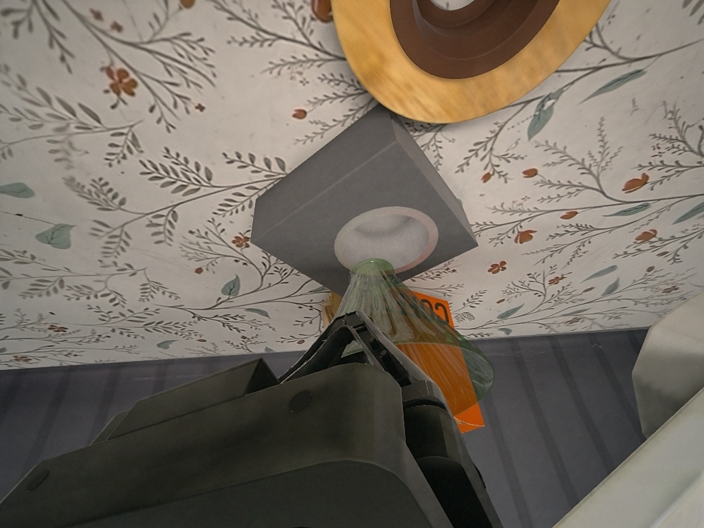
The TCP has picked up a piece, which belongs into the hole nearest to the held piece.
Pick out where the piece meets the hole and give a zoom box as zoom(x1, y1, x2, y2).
zoom(270, 150, 460, 340)
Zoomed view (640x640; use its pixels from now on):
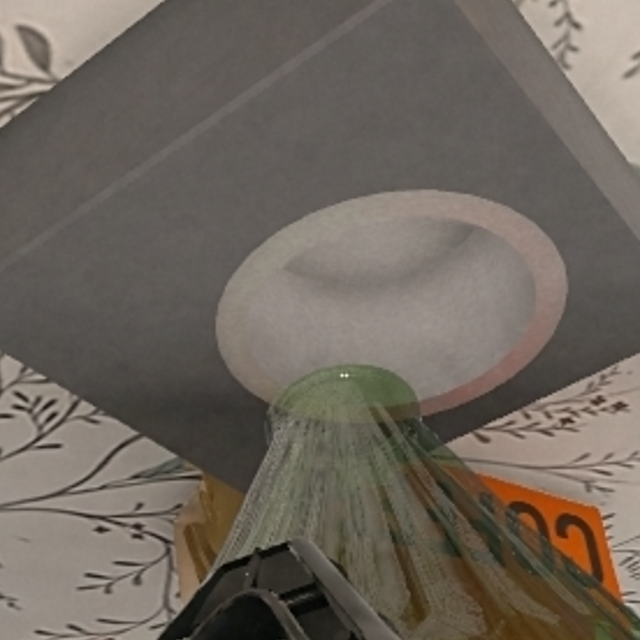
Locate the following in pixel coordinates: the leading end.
(342, 417)
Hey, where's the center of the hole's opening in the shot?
(391, 320)
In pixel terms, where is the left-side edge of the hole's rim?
(248, 344)
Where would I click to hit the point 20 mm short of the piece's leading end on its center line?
(356, 497)
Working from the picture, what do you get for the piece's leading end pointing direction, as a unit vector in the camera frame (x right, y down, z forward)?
[-0.08, -0.70, 0.71]
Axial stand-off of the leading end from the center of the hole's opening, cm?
0.33 cm
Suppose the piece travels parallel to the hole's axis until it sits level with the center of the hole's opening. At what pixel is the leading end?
(340, 404)
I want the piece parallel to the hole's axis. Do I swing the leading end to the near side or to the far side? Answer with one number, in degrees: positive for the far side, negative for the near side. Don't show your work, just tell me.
-8
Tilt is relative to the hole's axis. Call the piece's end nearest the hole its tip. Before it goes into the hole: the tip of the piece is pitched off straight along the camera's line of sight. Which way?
Away from the lens
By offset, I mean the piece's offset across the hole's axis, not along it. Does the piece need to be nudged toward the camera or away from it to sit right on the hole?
Toward it
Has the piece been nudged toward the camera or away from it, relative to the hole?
Away from it
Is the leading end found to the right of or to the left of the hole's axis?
left
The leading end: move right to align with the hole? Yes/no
yes
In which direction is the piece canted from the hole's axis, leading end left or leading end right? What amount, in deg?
1° left
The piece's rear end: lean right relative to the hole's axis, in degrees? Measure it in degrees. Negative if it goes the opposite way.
1
